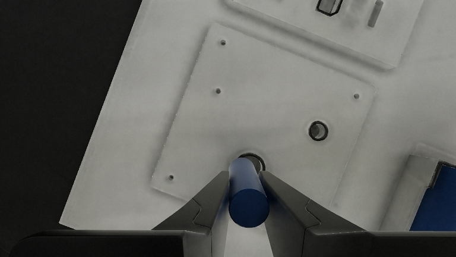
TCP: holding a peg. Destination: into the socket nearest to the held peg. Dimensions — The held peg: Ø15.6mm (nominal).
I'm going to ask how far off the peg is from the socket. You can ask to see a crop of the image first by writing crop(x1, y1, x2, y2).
crop(190, 130, 290, 230)
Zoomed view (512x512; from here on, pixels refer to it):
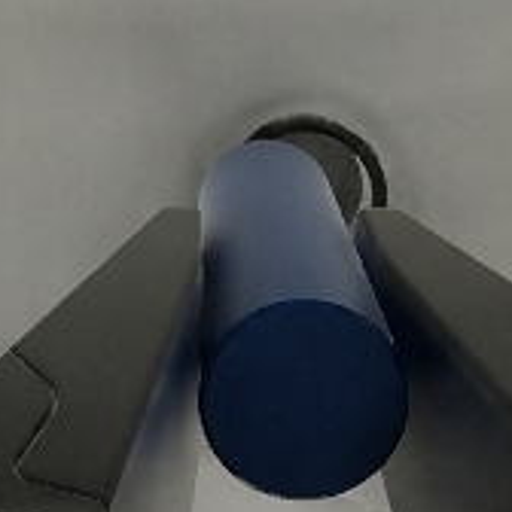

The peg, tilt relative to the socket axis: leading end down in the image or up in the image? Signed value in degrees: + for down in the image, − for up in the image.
-4

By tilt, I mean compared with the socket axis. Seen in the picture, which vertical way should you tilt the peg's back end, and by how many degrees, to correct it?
Up, 4°

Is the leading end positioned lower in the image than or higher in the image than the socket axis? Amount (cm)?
higher, 0.08 cm

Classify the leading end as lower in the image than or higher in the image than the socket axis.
higher
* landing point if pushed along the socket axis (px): (262, 194)
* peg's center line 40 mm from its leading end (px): (293, 350)
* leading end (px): (265, 203)

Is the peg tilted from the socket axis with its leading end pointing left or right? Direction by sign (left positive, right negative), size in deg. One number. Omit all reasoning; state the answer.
-1

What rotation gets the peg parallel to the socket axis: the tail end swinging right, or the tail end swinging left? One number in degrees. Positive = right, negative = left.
+1
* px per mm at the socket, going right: 8.1
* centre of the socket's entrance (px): (304, 200)
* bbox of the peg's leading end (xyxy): [199, 138, 331, 266]
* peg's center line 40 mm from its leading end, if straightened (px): (304, 313)
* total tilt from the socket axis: 5°
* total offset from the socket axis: 0.53 cm
